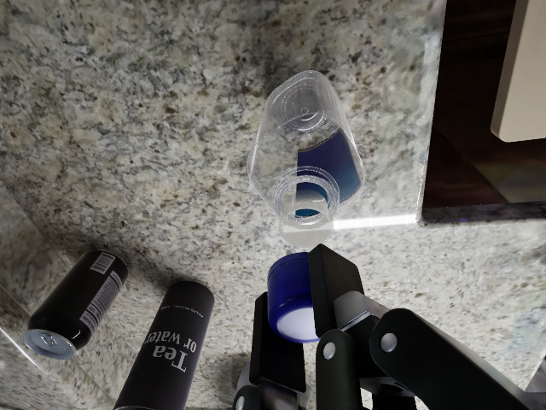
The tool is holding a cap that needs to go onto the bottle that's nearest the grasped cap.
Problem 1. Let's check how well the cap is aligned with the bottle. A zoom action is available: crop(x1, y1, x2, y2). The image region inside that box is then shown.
crop(180, 170, 400, 390)
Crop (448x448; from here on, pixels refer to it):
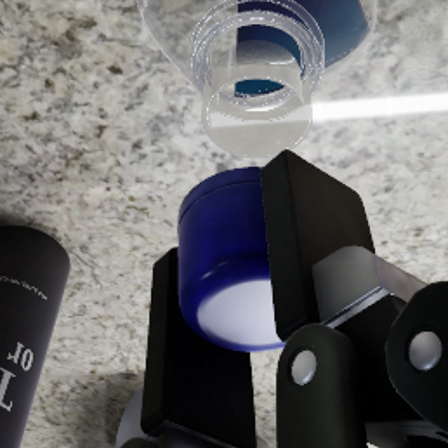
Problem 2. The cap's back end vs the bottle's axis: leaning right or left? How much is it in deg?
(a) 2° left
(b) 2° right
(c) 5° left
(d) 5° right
d
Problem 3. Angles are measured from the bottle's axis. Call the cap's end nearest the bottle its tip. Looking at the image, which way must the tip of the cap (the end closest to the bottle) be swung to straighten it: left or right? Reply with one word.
right
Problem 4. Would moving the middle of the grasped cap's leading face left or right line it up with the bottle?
Right
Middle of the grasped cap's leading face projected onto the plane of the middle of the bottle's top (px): (249, 161)
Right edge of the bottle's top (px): (313, 117)
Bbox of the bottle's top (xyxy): [201, 72, 312, 158]
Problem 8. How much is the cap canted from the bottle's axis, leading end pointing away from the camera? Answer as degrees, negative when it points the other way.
-1
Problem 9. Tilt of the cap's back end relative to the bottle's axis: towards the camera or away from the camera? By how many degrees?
Away, 1°
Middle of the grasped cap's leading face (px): (248, 217)
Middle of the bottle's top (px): (256, 117)
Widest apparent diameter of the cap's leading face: 143 px
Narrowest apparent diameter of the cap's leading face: 97 px
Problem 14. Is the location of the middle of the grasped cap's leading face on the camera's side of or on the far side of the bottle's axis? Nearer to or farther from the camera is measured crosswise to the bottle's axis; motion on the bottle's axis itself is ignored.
Far side
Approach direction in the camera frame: [0.08, -0.57, 0.82]
